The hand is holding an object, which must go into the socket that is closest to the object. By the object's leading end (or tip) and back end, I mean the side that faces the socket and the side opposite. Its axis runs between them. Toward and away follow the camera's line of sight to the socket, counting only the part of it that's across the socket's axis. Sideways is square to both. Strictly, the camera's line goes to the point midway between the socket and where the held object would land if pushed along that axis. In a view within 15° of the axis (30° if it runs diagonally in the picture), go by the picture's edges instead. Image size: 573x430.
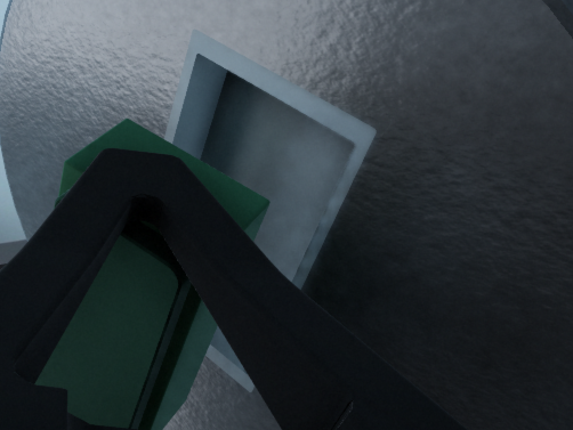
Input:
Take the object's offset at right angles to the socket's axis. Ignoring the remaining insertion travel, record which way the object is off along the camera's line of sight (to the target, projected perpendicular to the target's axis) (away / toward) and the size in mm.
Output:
Away, 8 mm

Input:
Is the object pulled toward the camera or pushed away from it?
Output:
pushed

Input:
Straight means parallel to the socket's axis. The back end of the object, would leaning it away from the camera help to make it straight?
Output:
Yes

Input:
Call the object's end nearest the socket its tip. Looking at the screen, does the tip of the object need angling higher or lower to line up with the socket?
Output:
Lower

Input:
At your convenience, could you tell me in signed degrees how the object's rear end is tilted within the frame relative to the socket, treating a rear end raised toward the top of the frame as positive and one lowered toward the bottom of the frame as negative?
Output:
-6.9°
